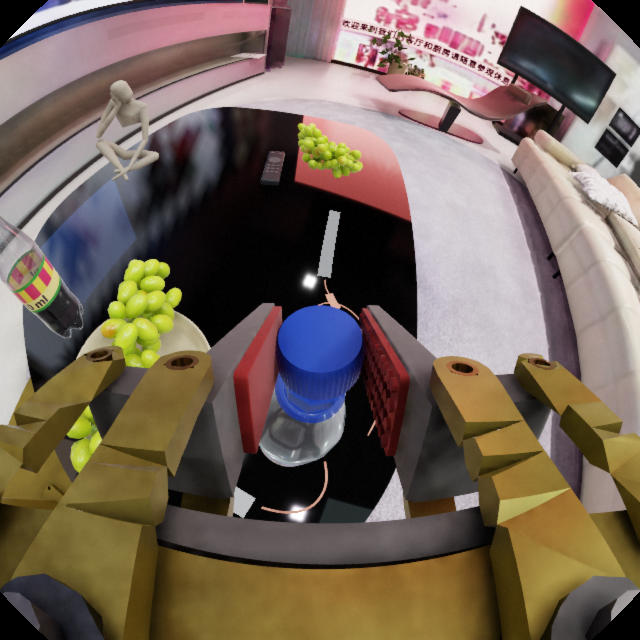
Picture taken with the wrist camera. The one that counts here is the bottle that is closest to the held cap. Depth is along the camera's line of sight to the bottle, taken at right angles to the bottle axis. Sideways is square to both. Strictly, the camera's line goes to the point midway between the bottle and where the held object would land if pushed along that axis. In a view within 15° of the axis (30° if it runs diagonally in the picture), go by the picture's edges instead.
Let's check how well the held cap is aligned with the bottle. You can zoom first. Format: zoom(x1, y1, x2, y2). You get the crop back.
zoom(240, 330, 380, 470)
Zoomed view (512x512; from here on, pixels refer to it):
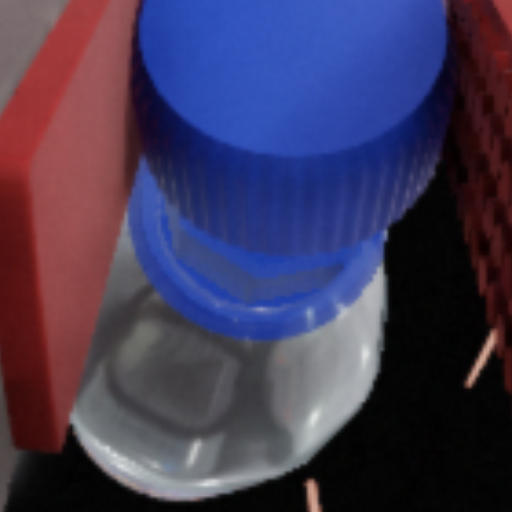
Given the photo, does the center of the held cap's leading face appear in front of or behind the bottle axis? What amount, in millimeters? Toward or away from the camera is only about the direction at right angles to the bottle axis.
1.6 mm behind
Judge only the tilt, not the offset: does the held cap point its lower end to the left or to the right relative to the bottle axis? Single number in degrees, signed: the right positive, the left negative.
11
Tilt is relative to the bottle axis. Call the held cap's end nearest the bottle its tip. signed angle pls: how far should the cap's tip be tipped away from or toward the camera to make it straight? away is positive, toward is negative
+7°
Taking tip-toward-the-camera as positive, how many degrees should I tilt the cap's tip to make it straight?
-7 degrees
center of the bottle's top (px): [278, 168]
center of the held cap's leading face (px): [291, 119]
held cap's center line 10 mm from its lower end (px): [292, 61]
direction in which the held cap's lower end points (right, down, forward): [-0.01, 0.65, 0.76]
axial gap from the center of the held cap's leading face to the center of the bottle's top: 10.0 mm
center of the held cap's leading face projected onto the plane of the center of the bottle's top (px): [277, 152]
